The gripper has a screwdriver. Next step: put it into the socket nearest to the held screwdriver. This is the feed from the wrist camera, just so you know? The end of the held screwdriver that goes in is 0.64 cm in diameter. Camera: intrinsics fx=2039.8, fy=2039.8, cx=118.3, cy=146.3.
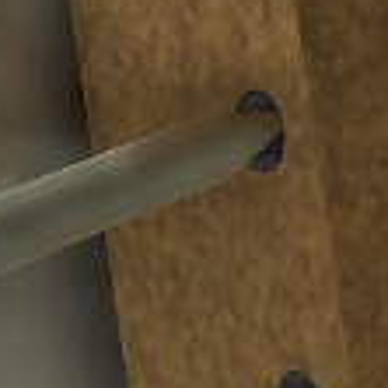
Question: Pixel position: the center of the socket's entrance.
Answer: (259, 131)

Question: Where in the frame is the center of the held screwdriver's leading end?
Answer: (276, 122)

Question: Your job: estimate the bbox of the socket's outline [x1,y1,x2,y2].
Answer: [237, 93, 282, 169]

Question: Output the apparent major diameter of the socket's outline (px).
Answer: 77 px

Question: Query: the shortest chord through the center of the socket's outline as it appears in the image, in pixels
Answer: 45 px

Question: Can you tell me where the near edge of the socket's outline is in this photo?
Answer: (282, 127)

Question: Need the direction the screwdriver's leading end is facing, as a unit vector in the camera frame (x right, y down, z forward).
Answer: [0.79, -0.31, 0.52]

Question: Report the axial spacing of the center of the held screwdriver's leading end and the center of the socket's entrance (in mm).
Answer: 1.2 mm

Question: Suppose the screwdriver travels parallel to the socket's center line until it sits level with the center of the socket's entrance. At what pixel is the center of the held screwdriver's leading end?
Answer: (287, 120)

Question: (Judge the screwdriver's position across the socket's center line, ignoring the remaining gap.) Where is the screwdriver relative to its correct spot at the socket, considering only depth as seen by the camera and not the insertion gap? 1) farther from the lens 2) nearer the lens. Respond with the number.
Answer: 2

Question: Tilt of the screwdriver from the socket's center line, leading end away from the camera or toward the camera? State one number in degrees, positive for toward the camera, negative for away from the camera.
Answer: 0

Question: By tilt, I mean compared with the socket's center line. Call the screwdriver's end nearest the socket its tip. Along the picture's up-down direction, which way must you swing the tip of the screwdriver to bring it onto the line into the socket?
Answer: Downward

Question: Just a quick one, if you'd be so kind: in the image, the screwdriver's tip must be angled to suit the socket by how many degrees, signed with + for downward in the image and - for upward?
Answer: +11°

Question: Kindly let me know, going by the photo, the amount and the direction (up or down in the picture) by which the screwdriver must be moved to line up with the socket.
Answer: Down, 0.6 mm

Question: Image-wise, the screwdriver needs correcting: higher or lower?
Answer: Lower
